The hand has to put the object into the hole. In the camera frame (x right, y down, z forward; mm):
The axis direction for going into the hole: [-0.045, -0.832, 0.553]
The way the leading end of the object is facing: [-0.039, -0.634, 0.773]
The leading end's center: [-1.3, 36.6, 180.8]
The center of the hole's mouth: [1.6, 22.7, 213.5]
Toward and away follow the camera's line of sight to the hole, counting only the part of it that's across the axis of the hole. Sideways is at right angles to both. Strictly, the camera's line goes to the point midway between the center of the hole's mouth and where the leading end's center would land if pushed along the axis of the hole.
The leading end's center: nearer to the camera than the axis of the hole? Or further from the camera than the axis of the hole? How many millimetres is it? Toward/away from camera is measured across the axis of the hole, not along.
19.6 mm nearer

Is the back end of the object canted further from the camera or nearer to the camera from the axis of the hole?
Nearer

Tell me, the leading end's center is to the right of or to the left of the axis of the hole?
Left
